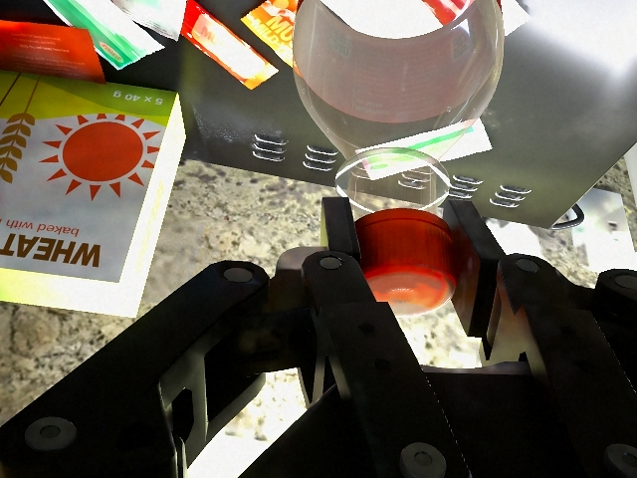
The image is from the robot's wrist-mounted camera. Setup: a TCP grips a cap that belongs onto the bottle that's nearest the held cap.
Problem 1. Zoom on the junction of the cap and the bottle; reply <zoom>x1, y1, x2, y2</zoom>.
<zoom>260, 120, 480, 340</zoom>
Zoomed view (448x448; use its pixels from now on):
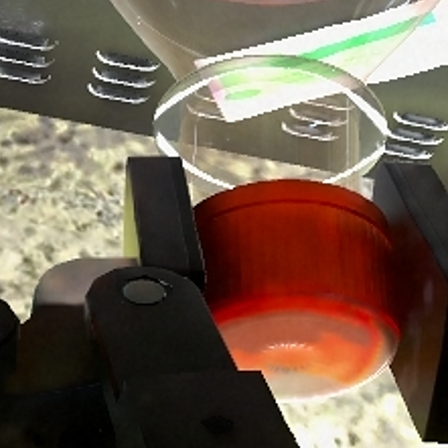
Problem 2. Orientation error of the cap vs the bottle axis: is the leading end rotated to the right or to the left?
Left
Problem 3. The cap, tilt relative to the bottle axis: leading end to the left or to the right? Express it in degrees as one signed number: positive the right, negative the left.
-4
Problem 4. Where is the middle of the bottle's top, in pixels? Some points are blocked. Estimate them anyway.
(268, 140)
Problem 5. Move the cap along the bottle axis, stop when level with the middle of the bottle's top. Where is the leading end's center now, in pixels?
(280, 140)
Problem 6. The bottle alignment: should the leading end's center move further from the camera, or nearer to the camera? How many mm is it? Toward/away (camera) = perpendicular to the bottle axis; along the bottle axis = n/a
0.0 mm
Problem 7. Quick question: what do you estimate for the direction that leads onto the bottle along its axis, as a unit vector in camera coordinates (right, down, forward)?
[0.08, -0.84, 0.53]
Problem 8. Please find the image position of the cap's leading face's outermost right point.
(390, 240)
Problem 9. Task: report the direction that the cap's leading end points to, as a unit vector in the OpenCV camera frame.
[0.01, -0.83, 0.55]
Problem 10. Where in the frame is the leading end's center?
(278, 244)
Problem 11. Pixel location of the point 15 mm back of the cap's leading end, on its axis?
(285, 343)
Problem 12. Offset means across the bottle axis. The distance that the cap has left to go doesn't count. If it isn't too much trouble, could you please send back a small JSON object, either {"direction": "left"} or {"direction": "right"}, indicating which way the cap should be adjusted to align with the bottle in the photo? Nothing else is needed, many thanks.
{"direction": "left"}
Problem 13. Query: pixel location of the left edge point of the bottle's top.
(152, 139)
